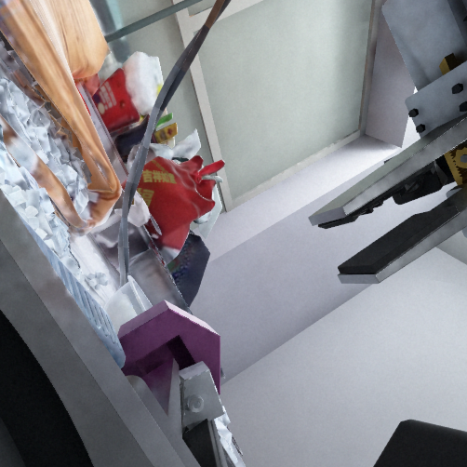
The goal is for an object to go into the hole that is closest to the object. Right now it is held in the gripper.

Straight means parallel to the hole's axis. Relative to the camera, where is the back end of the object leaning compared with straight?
Toward the camera
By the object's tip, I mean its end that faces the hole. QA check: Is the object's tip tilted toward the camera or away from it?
The tip is tilted 2.3° away from the camera.
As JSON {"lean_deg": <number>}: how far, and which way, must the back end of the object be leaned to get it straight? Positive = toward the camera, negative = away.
{"lean_deg": -2.3}
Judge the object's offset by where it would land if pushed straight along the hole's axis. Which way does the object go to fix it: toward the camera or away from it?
Toward the camera, 10 mm.
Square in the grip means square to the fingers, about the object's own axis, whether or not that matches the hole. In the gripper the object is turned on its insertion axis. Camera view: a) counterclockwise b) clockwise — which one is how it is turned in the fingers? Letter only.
b
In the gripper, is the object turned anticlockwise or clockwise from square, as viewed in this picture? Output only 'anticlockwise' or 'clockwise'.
clockwise
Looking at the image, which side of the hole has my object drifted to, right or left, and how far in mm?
Right, 5 mm
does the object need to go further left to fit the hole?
yes
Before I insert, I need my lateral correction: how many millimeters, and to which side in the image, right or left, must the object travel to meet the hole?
5 mm, left
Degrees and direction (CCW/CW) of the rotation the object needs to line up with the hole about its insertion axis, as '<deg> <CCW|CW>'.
10.5 CCW
